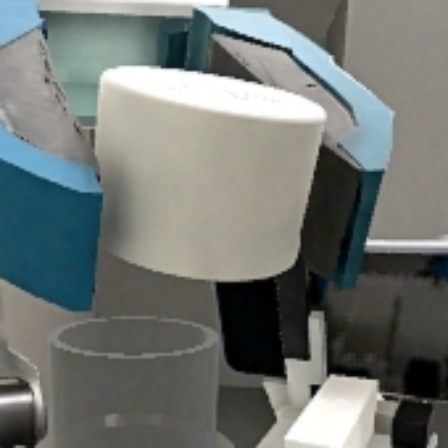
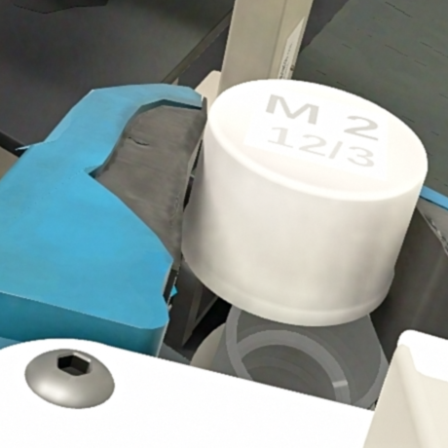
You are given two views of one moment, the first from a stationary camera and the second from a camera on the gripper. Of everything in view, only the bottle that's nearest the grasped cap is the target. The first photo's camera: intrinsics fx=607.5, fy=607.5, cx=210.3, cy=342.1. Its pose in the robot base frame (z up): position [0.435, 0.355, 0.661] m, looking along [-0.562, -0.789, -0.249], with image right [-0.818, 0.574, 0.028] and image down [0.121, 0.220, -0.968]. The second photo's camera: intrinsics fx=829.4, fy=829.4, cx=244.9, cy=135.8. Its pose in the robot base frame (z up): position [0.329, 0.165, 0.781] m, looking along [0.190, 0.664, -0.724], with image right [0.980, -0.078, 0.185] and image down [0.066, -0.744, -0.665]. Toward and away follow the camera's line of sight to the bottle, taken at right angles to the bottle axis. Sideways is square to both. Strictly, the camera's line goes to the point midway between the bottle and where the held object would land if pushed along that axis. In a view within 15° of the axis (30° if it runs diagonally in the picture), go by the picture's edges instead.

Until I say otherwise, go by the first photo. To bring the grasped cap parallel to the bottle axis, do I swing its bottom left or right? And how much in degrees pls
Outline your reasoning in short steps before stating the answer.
Bottom at (193, 234)
20 mm back along its center line: (209, 129)
If it were straight, that would be at (195, 126)
The difference has a component of 12.0 px right
At about 5.43 px/mm, that's 12.0 / 5.43 = 2.2 mm
Its upper end leans asin(2.2 / 20) = 6° that way, so its bottom points left
=> Right, 6°
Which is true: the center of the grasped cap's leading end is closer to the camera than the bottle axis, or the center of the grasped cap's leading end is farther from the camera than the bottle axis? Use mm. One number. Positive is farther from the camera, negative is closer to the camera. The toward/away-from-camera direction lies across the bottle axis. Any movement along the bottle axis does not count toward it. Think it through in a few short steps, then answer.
The first photo: bottom at (193, 234), bottle at (134, 334)
The second photo: bottom at (285, 249), bottle at (309, 341)
Let g be the gap along the axis, d the offset away from the first photo's camera, and s the offset to the right in the first photo
s ≈ 11.6 mm
In the first photo it looks 19.6 mm out along the axis: 0.97 g + 0.24 d - 0.01 s = 19.6
In the second photo it looks 13.1 mm out along the axis: 0.53 g - 0.85 d = 13.1
Solving: g = 20.9 mm, d = -2.4 mm
=> -2.4
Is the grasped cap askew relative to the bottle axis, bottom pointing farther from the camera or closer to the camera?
Farther
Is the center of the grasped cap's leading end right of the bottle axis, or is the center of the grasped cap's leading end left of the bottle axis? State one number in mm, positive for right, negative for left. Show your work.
Bottom at (193, 234), bottle at (134, 334)
Gap along the axis ≈ 20.9 mm
Pushed straight on, it lands at (191, 337)
Its miss has a component of 56.5 px right
Scale that way ≈ 4.87 px/mm
Offset = 56.5 / 4.87 = 11.6 mm
=> +11.6
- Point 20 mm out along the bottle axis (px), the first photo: (134, 236)
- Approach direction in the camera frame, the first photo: [-0.03, 0.97, 0.25]
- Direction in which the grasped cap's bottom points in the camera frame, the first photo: [-0.16, 0.85, 0.50]
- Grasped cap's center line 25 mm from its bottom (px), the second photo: (317, 139)
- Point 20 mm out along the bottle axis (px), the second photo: (334, 289)
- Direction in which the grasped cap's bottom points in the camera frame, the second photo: [-0.20, 0.85, 0.49]
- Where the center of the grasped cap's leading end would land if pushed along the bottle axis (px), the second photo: (264, 305)
